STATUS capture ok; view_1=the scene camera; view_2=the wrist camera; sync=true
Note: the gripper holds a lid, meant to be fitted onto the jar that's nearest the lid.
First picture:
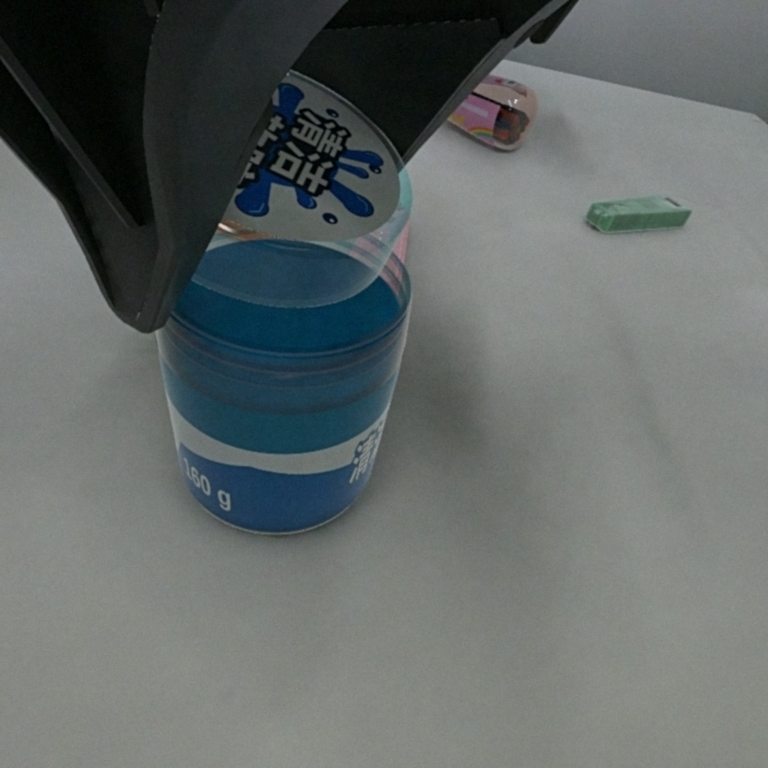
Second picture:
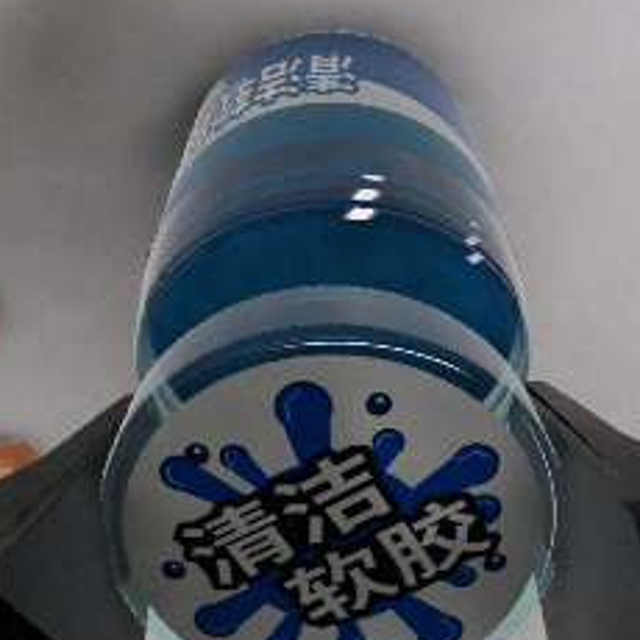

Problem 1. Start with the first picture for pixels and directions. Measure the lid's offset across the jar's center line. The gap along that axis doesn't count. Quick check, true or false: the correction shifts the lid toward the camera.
True
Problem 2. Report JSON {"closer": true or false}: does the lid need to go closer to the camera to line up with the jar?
{"closer": true}
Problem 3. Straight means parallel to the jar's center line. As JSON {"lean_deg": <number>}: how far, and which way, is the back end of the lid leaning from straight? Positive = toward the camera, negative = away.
{"lean_deg": 12}
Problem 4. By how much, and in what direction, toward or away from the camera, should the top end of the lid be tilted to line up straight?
12° away from the camera
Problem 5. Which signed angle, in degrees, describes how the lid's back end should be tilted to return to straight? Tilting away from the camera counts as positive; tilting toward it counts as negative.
+12°
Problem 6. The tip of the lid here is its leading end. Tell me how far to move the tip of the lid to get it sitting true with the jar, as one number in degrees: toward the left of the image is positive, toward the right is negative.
-12°
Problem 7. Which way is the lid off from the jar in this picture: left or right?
left
